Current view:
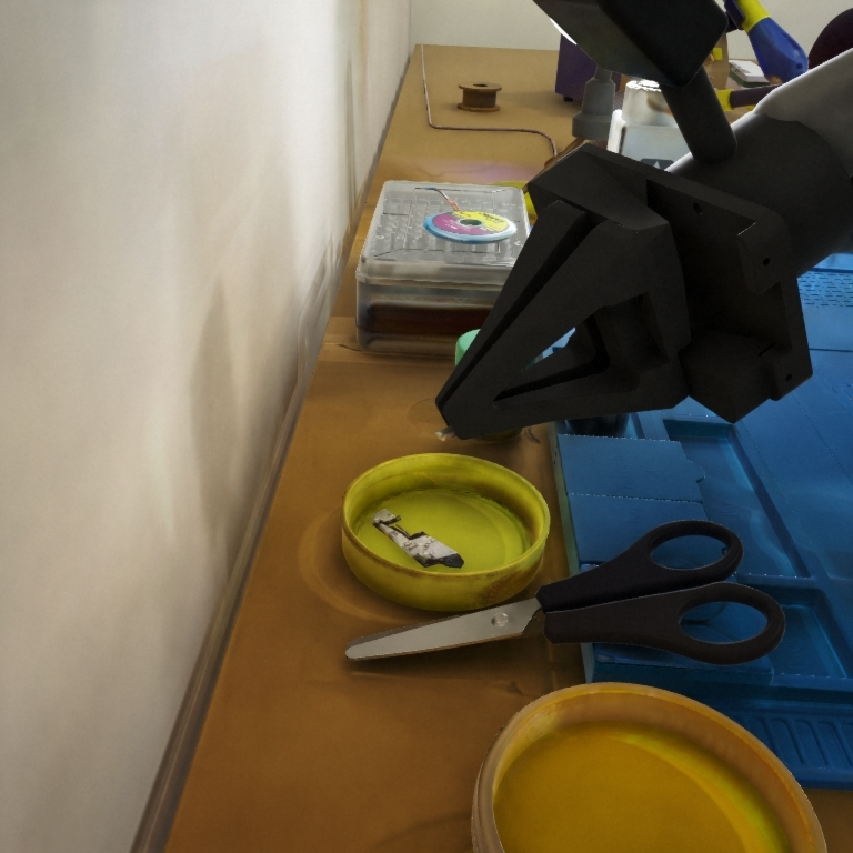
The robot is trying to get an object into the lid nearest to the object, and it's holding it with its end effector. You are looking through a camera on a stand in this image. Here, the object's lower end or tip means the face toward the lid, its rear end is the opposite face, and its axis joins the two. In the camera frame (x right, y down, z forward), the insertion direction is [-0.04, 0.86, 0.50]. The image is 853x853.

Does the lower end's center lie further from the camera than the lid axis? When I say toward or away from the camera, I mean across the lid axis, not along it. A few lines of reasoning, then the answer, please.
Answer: Lower end at (447, 436), lid at (444, 508)
Gap along the axis ≈ 30.1 mm
Pushed straight in, it lands at (443, 510)
Its miss has a component of 2.2 px nearer to the camera
Scale that way ≈ 1.67 px/mm
Offset = 2.2 / 1.67 = 1.3 mm
So: No
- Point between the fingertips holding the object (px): (446, 421)
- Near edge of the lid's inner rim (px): (441, 572)
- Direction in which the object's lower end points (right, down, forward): [-0.05, 0.87, 0.49]
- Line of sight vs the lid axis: 55°
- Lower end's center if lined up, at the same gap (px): (449, 434)
